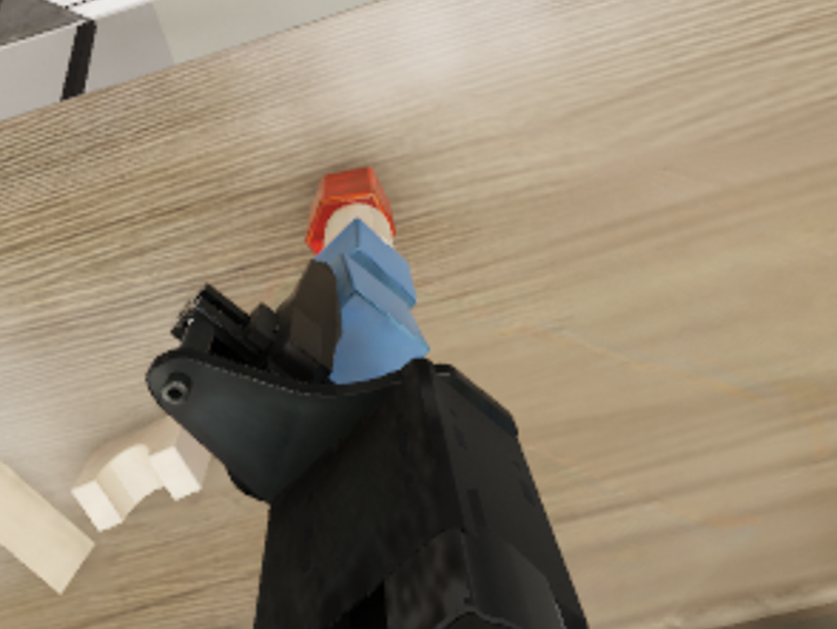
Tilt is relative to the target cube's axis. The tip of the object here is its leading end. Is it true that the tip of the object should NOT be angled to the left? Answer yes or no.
yes

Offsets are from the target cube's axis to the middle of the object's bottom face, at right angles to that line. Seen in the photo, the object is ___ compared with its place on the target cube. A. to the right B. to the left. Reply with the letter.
B

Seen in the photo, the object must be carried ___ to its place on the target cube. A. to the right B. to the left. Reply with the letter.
A

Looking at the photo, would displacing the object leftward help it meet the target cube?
No
